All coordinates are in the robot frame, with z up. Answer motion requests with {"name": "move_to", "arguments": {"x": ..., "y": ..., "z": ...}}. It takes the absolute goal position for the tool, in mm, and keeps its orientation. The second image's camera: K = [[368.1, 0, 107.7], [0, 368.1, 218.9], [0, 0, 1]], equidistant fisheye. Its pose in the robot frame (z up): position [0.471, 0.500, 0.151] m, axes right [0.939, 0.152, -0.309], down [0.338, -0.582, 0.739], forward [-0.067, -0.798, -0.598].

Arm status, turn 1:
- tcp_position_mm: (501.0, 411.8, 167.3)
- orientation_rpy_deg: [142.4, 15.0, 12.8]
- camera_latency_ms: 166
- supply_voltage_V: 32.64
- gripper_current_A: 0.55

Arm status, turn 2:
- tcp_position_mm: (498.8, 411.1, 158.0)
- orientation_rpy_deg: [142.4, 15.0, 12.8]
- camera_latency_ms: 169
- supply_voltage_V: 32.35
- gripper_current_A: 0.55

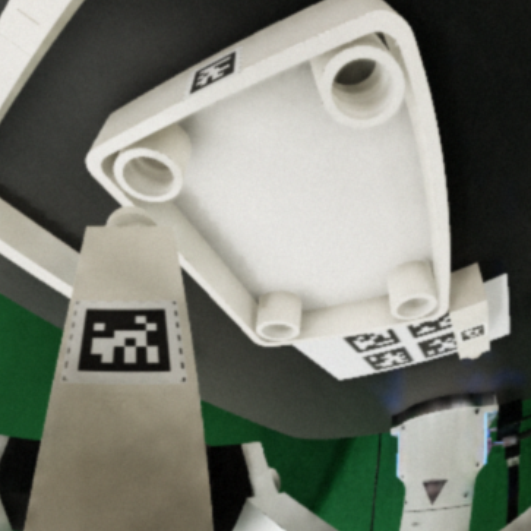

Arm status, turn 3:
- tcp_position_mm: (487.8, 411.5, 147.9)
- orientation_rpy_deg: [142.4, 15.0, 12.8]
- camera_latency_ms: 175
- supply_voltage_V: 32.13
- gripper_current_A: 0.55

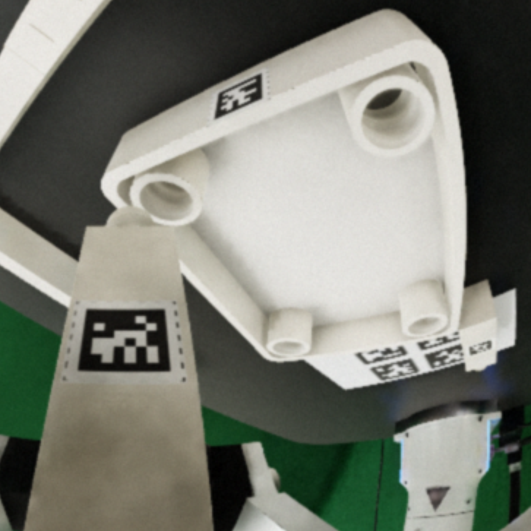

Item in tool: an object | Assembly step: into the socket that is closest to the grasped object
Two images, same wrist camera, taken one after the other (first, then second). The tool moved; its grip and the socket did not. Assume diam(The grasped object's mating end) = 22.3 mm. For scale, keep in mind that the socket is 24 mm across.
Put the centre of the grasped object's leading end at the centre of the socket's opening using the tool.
{"name": "move_to", "arguments": {"x": 498.9, "y": 416.6, "z": 132.7}}
